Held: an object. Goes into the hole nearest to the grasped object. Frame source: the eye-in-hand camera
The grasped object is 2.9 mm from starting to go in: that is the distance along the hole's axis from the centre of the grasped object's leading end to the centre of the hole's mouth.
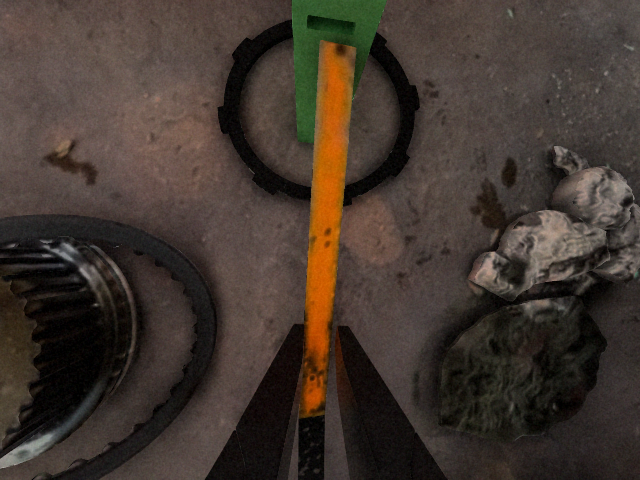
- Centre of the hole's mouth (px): (331, 25)
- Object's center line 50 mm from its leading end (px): (327, 210)
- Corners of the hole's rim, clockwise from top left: (307, 14), (356, 22), (353, 35), (306, 28)
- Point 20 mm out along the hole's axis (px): (326, 91)
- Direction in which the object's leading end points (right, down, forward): [0.06, -0.98, -0.18]
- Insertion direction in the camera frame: [0.07, -1.00, 0.05]
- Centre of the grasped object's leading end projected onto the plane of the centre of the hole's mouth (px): (339, 35)
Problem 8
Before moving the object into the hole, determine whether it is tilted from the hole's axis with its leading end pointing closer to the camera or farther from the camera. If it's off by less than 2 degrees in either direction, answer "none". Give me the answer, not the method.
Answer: Closer
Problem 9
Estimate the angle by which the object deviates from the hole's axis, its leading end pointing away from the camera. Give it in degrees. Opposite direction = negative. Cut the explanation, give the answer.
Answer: -13
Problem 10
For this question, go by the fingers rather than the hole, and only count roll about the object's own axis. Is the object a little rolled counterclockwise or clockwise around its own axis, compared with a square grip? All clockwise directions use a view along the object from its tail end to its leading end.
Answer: Clockwise
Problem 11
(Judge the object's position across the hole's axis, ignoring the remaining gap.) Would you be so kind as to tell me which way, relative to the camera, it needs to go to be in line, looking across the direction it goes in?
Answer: Toward the camera
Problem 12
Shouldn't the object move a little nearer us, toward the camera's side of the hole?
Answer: Yes
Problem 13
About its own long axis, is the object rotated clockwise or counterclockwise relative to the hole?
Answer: Clockwise
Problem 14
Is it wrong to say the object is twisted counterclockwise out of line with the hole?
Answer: Yes
